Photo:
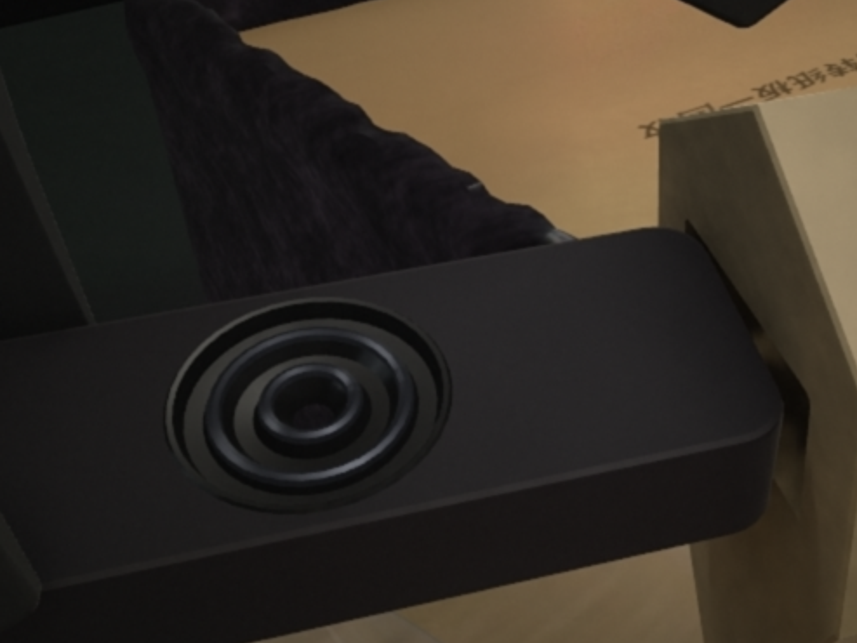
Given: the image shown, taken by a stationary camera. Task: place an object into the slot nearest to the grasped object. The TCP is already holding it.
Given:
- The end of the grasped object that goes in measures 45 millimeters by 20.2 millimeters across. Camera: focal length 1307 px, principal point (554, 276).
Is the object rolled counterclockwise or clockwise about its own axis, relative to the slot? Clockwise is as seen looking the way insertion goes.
Clockwise
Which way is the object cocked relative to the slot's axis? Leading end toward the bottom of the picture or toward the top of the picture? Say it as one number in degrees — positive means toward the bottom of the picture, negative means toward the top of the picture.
1.3
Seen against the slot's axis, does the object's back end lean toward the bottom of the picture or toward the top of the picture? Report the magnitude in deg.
Up, 1.3 degrees
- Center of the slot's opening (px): (738, 358)
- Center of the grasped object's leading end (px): (738, 361)
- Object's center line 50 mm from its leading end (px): (406, 423)
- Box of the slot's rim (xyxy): [681, 214, 811, 520]
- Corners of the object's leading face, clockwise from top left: (702, 229), (797, 409), (777, 500), (690, 320)
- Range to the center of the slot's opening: 19.8 cm
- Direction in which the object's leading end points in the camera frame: [0.97, -0.16, 0.20]
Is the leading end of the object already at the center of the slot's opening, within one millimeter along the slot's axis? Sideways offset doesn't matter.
Yes
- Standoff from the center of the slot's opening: 0.4 mm
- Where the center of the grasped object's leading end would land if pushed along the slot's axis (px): (741, 360)
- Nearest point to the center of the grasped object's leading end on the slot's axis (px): (736, 358)
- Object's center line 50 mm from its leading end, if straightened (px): (407, 431)
